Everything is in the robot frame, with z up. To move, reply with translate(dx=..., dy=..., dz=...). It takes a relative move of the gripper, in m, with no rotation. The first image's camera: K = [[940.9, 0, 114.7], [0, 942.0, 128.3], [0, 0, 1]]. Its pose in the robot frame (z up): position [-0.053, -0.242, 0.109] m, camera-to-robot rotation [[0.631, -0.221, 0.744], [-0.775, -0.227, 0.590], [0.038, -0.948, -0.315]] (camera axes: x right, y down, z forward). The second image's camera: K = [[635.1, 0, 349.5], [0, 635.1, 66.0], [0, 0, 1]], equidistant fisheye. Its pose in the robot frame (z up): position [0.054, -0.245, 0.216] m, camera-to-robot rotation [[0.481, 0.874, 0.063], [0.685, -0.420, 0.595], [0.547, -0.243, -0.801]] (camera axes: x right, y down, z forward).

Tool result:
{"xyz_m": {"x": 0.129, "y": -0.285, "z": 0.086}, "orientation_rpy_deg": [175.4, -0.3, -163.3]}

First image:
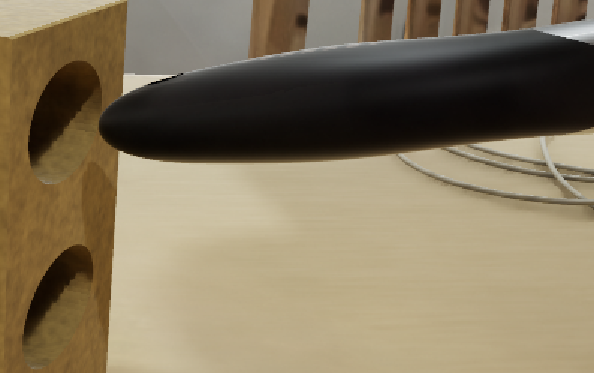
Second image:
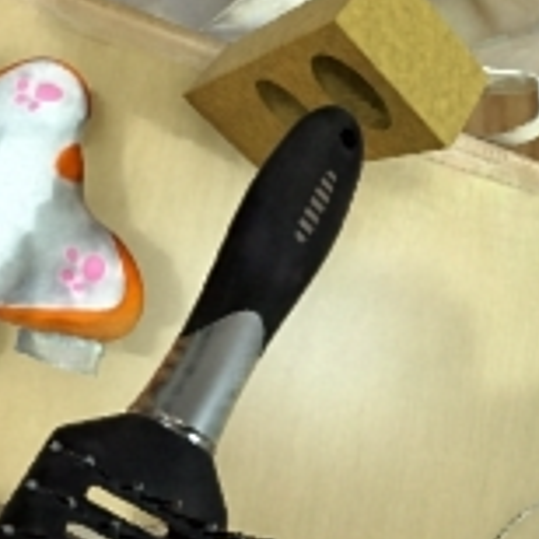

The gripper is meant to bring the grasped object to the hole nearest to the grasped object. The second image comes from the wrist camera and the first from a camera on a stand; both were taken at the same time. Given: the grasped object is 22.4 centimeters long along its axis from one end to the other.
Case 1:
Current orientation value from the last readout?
[175.4, -0.3, -163.3]
